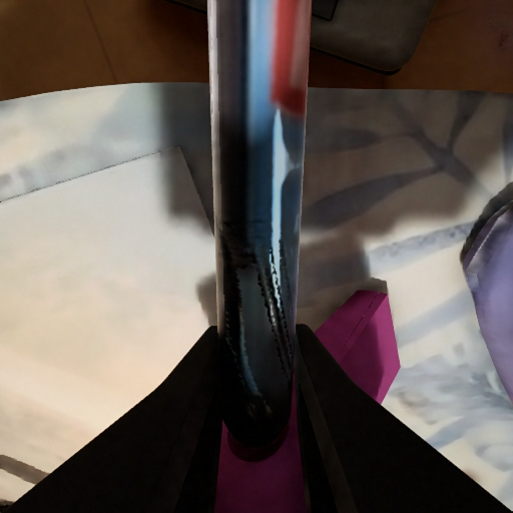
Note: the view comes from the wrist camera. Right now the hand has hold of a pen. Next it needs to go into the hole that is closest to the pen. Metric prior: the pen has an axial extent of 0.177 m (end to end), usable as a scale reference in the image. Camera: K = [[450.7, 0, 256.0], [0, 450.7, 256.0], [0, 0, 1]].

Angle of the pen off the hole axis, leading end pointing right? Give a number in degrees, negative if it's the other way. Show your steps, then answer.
Leading end at [255, 429]
50 mm back along its center line: [253, 243]
If it were straight, that would be at [192, 261]
The difference has a component of 64.3 px right
At about 4.59 px/mm, that's 64.3 / 4.59 = 14.0 mm
Its back end leans asin(14.0 / 50) = 16° that way, so its leading end points left
Final answer: -16

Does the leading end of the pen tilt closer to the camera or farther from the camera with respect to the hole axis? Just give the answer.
closer

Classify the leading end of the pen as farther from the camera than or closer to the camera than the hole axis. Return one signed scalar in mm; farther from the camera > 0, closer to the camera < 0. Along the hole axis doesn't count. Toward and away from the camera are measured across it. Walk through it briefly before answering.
Leading end at [255, 429], hole at [256, 433]
Gap along the axis ≈ 13.5 mm
Pushed straight in, it lands at [268, 465]
Its miss has a component of 33.8 px closer to the camera
Scale that way ≈ 2.75 px/mm
Offset = 33.8 / 2.75 = 12.3 mm
Final answer: -12.3
